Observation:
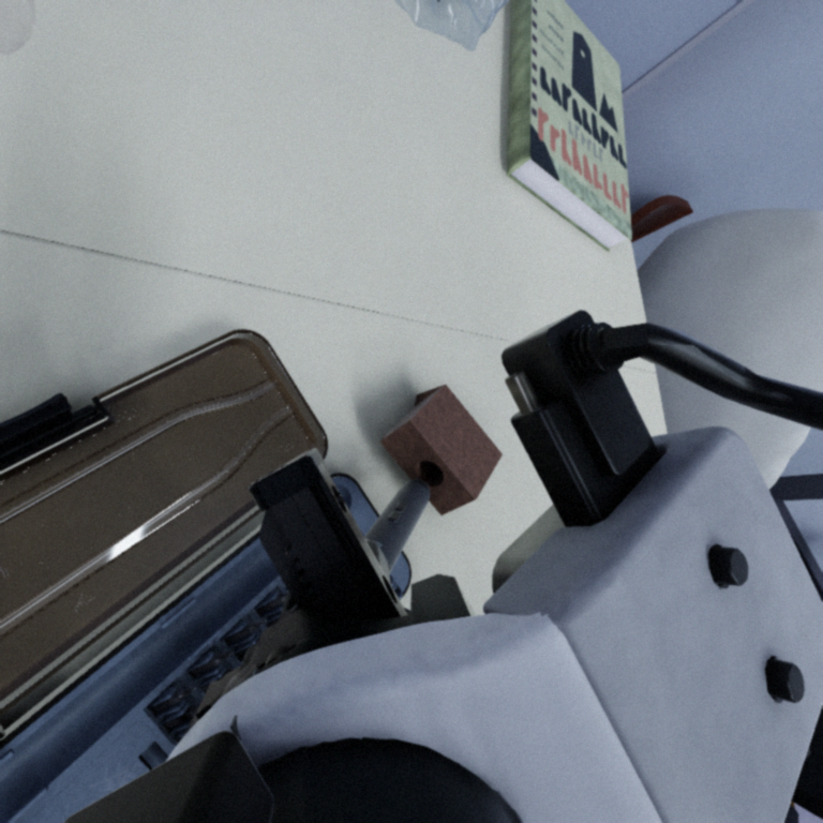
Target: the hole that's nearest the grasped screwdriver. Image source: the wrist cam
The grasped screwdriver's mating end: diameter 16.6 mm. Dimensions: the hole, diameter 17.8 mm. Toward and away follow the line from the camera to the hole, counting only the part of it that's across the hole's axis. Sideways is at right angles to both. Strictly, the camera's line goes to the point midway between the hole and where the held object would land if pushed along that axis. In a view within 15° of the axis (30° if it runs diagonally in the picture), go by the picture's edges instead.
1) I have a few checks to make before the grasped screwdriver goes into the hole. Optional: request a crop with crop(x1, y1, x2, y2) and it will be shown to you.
crop(310, 440, 450, 580)
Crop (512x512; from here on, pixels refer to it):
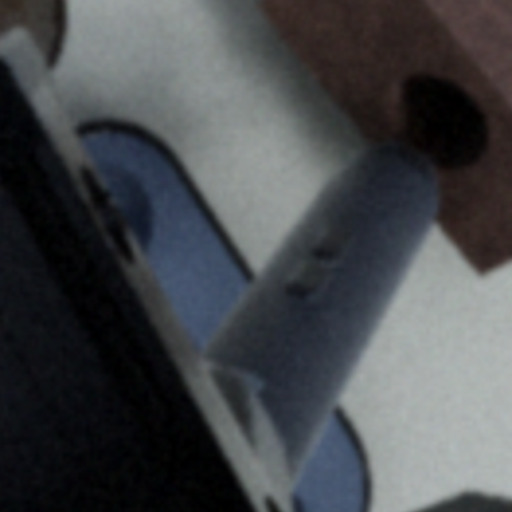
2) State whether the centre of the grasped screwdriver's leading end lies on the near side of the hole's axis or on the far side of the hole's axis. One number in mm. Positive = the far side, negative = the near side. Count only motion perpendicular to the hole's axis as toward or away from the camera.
4.5
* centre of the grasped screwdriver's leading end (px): (417, 144)
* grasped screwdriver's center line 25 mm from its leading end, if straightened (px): (343, 241)
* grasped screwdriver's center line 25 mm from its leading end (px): (379, 205)
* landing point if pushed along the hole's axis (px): (422, 137)
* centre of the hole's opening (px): (436, 122)
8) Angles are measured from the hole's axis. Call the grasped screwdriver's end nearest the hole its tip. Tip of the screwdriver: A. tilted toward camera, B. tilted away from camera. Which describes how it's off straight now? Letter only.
B
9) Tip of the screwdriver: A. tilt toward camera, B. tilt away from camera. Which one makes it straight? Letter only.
A
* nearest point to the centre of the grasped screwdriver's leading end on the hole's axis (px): (431, 129)
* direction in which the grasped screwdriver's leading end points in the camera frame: [0.25, -0.21, 0.95]
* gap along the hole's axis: 1.9 mm
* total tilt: 21°
